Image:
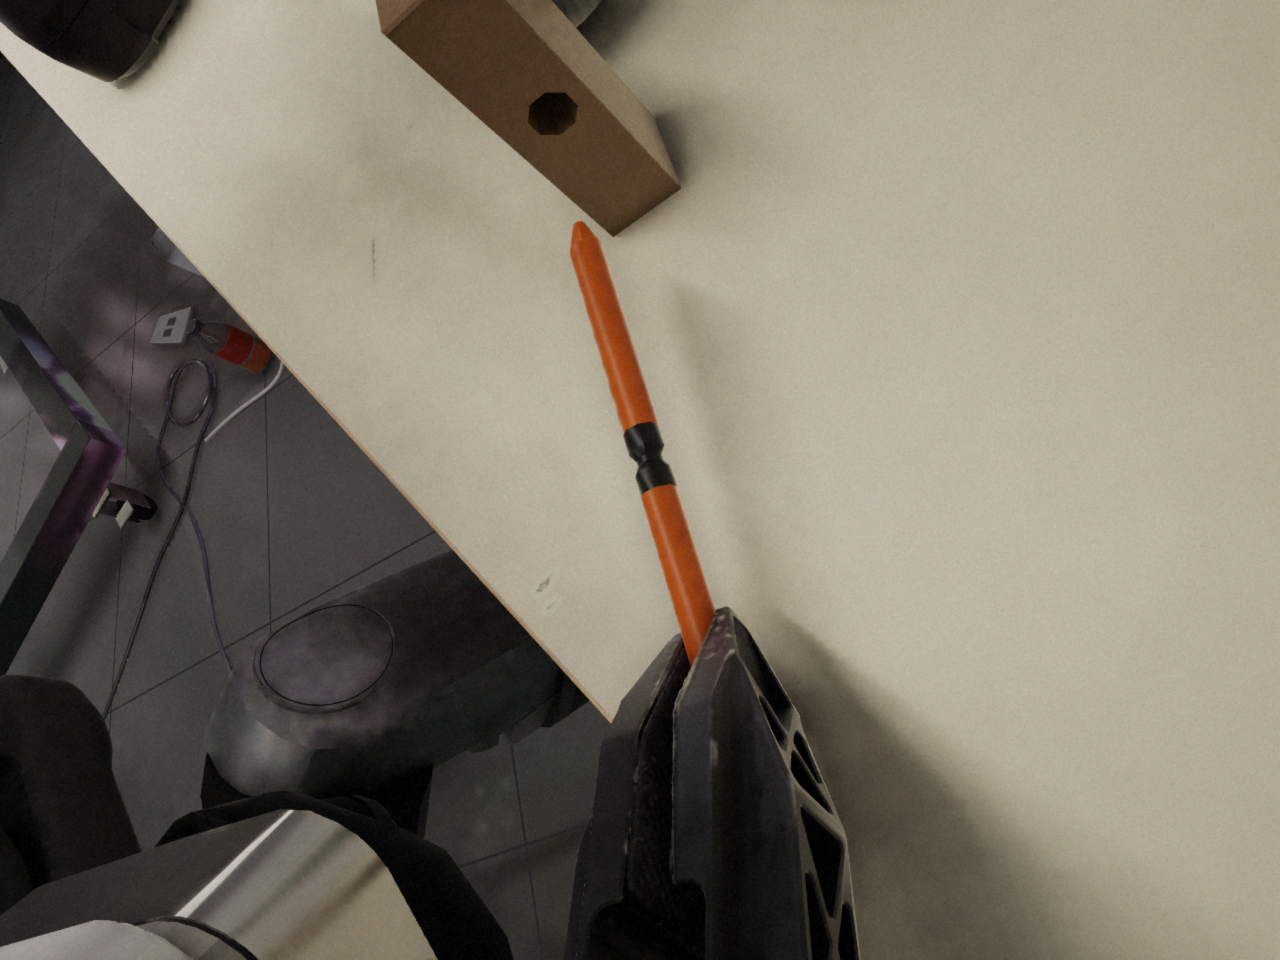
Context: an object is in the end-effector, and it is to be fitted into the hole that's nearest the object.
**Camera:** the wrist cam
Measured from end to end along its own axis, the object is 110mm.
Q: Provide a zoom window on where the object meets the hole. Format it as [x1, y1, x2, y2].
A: [340, 20, 710, 390]
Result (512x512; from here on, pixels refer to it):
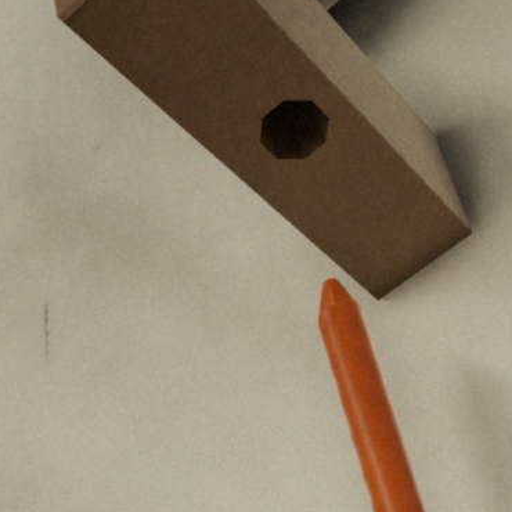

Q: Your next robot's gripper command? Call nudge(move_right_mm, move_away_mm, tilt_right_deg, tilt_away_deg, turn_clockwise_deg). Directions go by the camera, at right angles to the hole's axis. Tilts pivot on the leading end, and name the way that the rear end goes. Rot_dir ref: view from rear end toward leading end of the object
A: nudge(1.7, -6.5, 0, -9, 0)
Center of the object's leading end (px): [330, 284]
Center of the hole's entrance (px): [294, 130]
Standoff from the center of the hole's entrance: 27.1 mm
